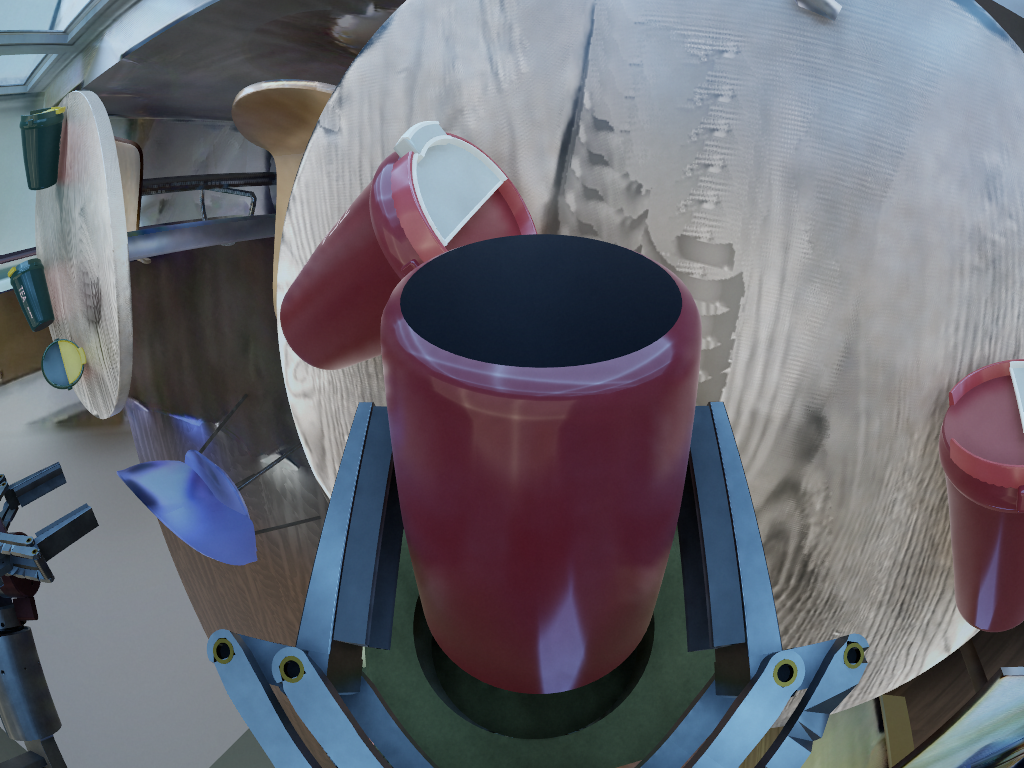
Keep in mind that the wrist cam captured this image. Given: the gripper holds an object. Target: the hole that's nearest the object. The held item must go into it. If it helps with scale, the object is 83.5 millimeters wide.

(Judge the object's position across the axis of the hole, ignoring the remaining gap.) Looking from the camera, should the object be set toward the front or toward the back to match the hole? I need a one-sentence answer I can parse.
It should be set toward the front.
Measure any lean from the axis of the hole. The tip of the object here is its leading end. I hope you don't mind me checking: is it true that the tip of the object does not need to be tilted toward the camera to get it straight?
Yes
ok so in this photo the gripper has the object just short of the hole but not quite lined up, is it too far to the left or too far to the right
too far to the right
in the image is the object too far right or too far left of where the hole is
too far right
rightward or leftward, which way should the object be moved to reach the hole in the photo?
leftward
